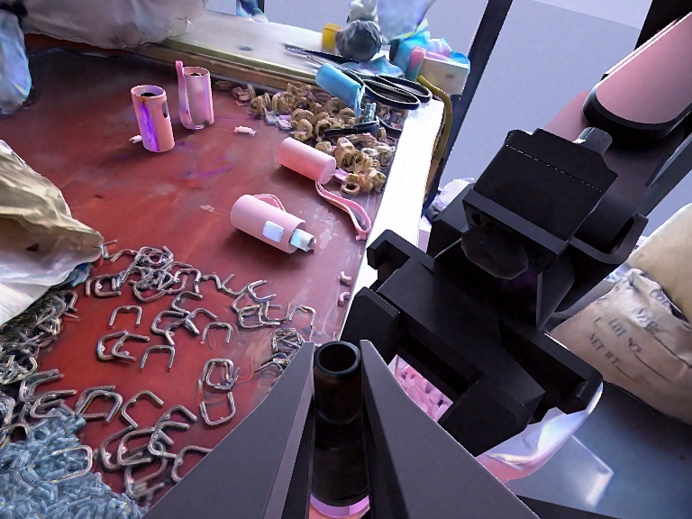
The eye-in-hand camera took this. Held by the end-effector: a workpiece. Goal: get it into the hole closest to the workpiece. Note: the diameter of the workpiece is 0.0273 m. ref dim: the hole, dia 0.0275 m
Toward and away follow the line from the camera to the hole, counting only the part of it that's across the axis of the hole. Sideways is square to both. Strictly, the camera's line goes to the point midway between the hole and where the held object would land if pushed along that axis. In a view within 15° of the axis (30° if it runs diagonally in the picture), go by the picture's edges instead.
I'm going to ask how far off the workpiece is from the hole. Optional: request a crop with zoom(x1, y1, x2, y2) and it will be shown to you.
zoom(250, 289, 480, 519)
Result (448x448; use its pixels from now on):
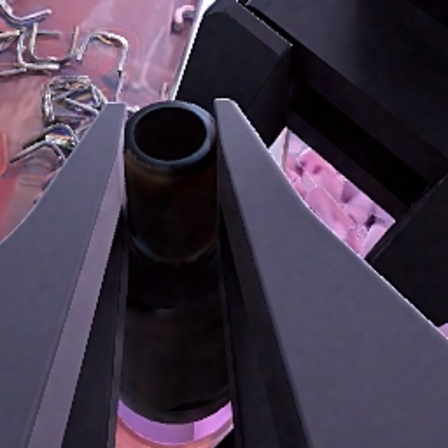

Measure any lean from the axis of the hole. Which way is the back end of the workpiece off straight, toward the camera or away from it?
Away from the camera, by 8°.

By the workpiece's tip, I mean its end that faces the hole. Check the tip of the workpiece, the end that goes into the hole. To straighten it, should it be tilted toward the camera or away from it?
Away from it

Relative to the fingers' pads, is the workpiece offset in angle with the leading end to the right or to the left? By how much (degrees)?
0°
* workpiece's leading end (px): (176, 343)
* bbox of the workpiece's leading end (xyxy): [101, 274, 252, 427]
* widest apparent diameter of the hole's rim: 168 px
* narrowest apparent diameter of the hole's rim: 146 px
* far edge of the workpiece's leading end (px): (211, 281)
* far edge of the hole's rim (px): (208, 285)
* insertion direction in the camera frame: [-0.17, 0.70, 0.69]
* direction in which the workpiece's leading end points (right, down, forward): [0.01, 0.86, 0.51]
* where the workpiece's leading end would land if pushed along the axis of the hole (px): (172, 352)
